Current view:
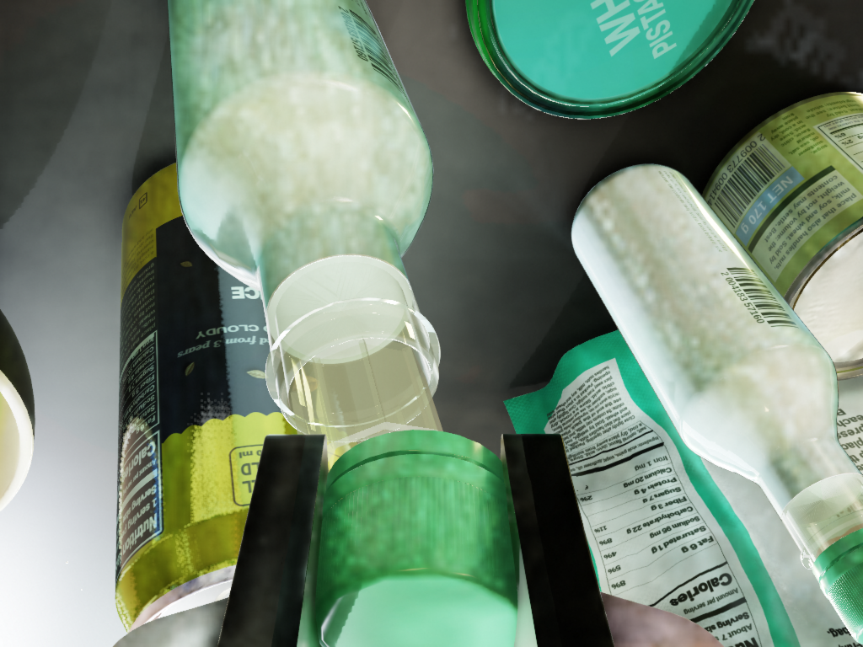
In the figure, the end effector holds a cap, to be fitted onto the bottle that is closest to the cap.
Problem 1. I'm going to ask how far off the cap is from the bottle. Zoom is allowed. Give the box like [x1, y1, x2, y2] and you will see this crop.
[190, 297, 540, 647]
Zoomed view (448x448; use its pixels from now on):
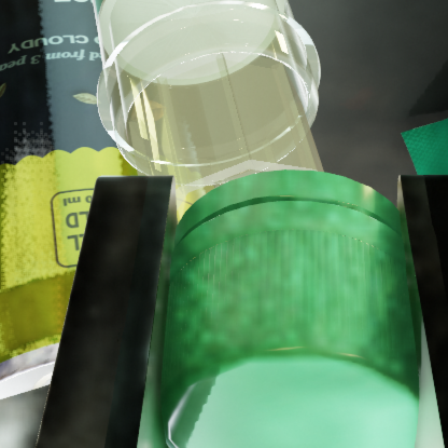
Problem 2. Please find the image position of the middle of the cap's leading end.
(292, 250)
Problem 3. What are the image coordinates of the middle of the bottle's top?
(244, 221)
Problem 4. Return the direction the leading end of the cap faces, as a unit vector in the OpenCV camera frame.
[-0.02, -0.65, 0.76]
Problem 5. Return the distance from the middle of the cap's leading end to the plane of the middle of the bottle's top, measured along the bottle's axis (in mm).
6
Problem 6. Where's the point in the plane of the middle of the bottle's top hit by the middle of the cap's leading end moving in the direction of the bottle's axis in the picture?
(279, 204)
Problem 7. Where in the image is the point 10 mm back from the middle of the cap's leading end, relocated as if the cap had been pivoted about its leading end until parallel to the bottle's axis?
(316, 336)
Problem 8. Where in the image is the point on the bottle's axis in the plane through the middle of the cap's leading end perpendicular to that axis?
(255, 268)
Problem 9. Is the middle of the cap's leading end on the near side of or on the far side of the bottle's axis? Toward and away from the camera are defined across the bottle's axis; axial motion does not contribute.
Near side
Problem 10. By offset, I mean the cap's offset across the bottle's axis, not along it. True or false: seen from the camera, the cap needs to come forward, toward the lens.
False
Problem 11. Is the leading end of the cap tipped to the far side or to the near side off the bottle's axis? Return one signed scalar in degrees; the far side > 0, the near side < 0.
5.8
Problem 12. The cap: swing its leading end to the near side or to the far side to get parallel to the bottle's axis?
Near side
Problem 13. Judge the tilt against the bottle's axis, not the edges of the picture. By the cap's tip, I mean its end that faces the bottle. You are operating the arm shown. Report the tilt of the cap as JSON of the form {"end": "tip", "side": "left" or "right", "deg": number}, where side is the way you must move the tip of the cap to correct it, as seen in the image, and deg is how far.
{"end": "tip", "side": "left", "deg": 12.4}
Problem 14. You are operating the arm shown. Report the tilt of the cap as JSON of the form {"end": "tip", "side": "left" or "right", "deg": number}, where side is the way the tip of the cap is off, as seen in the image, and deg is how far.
{"end": "tip", "side": "right", "deg": 12.4}
